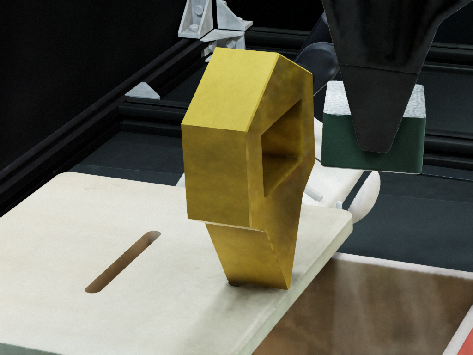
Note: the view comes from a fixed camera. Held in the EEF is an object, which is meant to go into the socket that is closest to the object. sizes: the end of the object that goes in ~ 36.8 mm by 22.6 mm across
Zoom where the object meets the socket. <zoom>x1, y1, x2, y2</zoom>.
<zoom>180, 0, 470, 290</zoom>
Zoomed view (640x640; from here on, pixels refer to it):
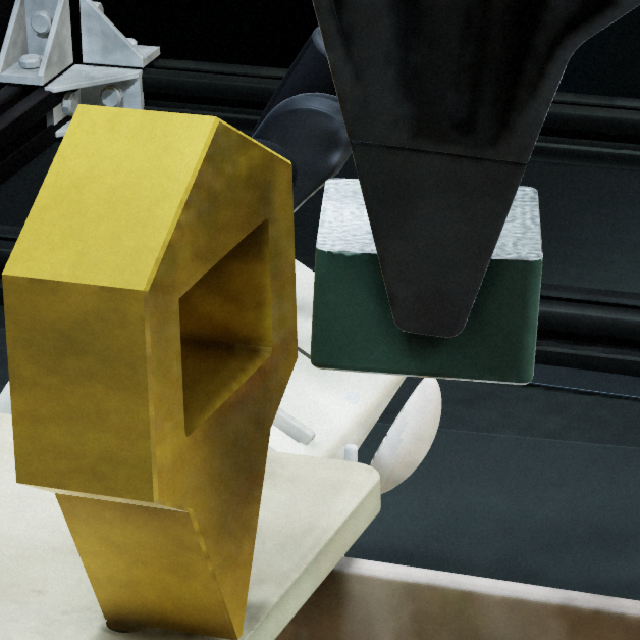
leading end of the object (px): x=316, y=272
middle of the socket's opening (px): x=227, y=326
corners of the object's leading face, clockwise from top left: x=323, y=177, x=317, y=294, x=309, y=371, x=315, y=248
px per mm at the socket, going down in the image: 5.8
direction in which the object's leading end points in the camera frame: [-1.00, -0.06, 0.08]
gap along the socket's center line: 15.9 mm
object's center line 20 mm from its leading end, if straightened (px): x=427, y=284
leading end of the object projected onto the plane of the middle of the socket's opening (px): x=229, y=262
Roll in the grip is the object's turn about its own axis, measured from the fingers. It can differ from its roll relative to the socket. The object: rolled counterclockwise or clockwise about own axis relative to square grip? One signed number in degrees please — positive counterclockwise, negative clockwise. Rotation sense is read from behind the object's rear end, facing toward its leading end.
6
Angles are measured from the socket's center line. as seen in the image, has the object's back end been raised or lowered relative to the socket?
it's been raised.
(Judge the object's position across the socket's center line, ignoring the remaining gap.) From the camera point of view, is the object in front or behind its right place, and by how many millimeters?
In front, 2.4 mm
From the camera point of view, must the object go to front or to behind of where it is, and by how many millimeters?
To behind, 2.4 mm
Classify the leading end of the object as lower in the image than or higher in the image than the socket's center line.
higher
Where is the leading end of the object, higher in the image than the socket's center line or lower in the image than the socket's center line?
higher
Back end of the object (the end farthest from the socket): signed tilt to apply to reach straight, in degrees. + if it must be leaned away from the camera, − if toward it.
-19°
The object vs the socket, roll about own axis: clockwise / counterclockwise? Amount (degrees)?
2 deg clockwise
